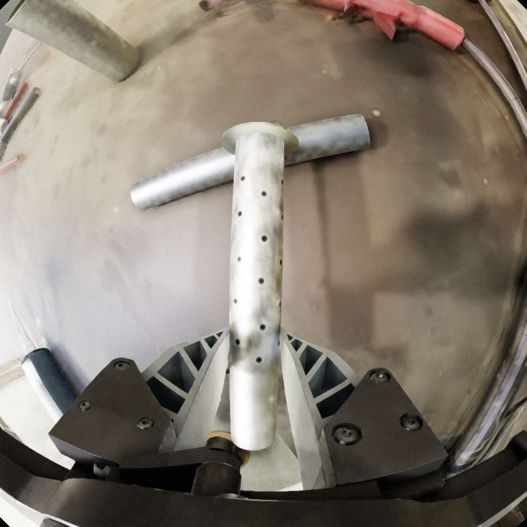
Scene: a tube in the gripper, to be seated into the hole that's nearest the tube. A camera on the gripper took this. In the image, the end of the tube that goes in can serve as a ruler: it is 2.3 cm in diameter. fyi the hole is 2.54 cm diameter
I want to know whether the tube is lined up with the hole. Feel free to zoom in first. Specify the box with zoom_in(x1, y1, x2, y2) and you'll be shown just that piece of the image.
zoom_in(140, 270, 380, 510)
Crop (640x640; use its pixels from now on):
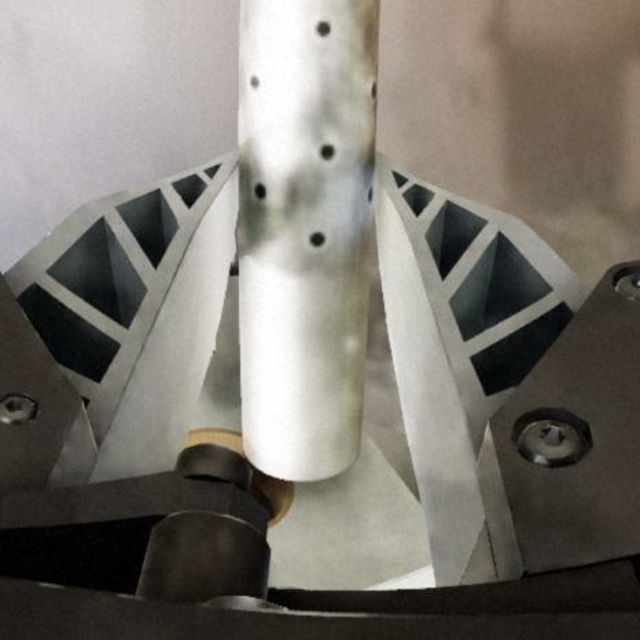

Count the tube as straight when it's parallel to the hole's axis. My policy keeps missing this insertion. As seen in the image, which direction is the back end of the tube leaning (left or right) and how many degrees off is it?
Left, 13 degrees

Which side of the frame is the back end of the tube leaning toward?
Left

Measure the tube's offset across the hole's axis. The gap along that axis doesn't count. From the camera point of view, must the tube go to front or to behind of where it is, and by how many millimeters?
To front, 10 mm

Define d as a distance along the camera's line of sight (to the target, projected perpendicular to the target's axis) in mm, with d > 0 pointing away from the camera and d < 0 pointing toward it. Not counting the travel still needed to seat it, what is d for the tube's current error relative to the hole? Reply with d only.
10

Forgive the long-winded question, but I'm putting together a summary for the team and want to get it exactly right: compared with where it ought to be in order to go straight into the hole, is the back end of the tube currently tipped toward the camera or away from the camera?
Away
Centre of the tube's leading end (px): (302, 446)
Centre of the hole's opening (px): (222, 479)
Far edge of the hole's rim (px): (238, 436)
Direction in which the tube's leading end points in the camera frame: [-0.03, 1.00, -0.01]
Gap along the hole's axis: 5 mm
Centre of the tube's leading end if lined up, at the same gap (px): (226, 464)
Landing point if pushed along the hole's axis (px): (296, 461)
